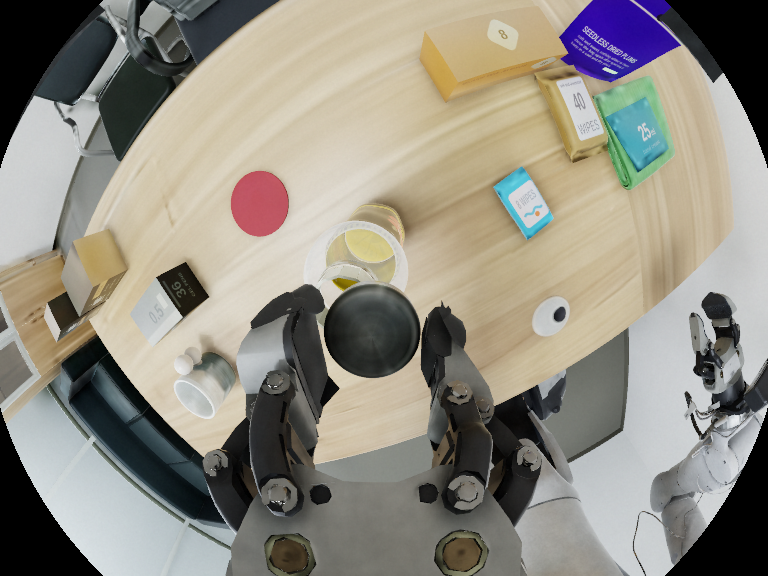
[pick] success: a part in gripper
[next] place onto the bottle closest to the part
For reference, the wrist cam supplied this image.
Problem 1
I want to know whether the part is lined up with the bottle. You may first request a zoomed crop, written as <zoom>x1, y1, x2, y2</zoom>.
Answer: <zoom>270, 220, 520, 470</zoom>
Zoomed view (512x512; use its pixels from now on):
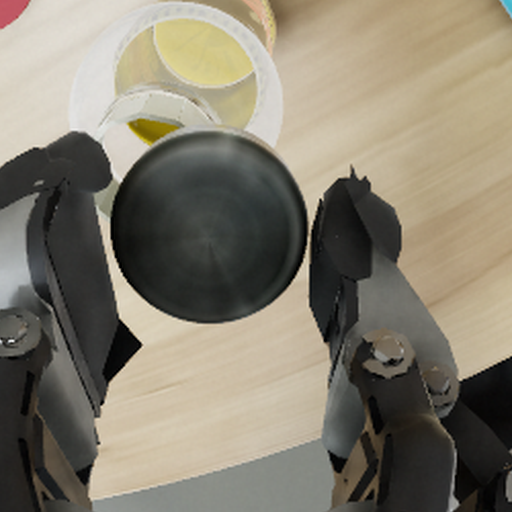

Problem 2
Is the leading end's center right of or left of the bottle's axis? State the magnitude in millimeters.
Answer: 16.6 mm right

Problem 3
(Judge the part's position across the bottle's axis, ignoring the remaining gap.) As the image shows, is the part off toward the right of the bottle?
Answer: Yes

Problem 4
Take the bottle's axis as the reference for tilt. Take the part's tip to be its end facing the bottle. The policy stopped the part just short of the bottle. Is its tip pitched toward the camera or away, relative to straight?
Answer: Its tip is pitched away from the camera.
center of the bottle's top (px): (148, 180)
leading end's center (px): (210, 212)
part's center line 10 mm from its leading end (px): (209, 224)
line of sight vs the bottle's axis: 28°
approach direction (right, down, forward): [0.04, -0.37, 0.93]
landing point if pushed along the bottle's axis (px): (214, 190)
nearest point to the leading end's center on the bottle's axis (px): (139, 201)
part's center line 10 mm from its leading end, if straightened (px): (207, 235)
